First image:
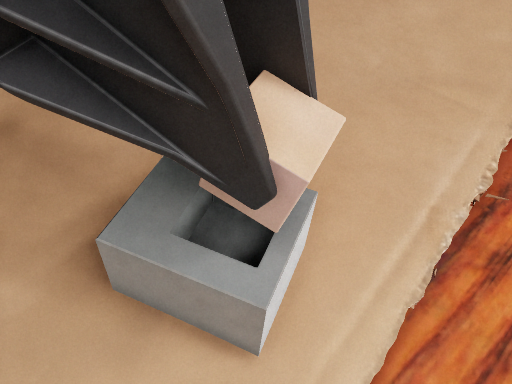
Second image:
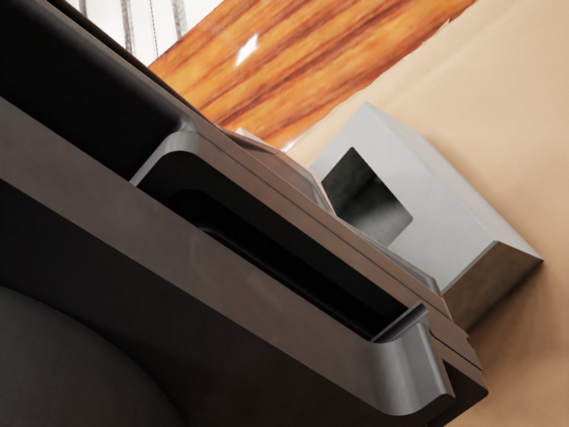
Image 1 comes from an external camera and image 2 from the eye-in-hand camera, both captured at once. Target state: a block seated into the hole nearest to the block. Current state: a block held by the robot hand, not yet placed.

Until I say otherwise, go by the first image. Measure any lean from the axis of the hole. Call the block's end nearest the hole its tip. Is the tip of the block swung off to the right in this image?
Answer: No.

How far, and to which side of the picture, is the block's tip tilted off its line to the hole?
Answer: 11.9° to the left

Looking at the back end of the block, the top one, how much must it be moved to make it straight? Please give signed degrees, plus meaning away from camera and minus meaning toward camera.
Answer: +7.2°

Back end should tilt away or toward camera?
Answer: away

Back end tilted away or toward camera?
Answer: toward

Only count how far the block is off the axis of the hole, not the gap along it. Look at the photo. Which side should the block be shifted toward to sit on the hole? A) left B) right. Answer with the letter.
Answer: A

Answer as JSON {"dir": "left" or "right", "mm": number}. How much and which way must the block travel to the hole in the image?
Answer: {"dir": "left", "mm": 7}

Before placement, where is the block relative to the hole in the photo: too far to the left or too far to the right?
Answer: It's too far to the right.

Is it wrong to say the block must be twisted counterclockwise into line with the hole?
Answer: No

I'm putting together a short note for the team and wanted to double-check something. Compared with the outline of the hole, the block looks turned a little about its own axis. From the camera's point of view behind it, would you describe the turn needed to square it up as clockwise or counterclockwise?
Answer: Counterclockwise

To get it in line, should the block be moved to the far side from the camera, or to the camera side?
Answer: To the camera side, 10 mm.
